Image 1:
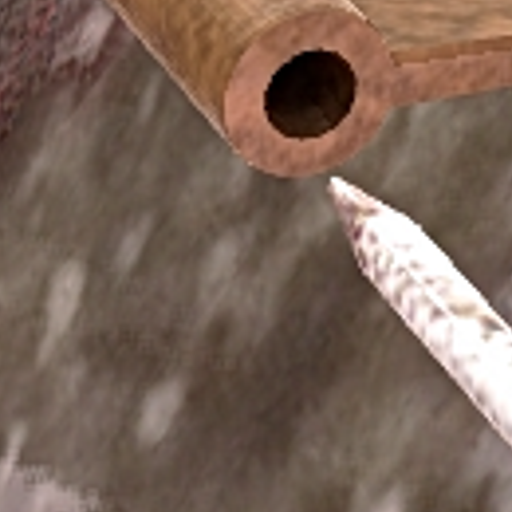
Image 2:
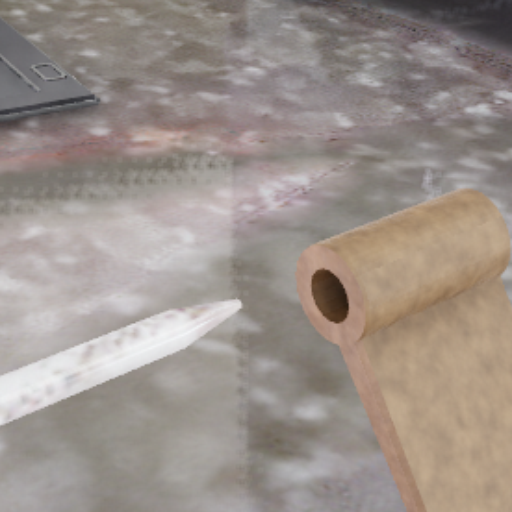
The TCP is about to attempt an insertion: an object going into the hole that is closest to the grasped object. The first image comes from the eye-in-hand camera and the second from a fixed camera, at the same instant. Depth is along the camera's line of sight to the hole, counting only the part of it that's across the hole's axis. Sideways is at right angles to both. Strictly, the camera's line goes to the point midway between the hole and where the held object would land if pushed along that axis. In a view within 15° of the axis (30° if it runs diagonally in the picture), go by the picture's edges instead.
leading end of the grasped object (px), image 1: (335, 185)
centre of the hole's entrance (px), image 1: (310, 95)
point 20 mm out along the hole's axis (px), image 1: (427, 222)
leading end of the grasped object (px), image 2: (238, 303)
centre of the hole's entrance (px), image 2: (329, 296)
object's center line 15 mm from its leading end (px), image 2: (129, 347)
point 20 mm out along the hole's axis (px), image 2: (197, 351)
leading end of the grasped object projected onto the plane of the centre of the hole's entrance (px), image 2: (317, 272)
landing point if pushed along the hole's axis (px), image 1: (267, 108)
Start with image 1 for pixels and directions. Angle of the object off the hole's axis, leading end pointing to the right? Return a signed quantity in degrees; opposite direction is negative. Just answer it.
0.6
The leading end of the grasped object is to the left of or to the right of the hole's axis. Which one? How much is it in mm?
3.0 mm left
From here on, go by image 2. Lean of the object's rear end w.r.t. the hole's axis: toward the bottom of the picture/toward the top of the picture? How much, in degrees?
0.0°
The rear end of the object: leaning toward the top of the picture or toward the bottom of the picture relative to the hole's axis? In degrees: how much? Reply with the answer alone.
0.0°
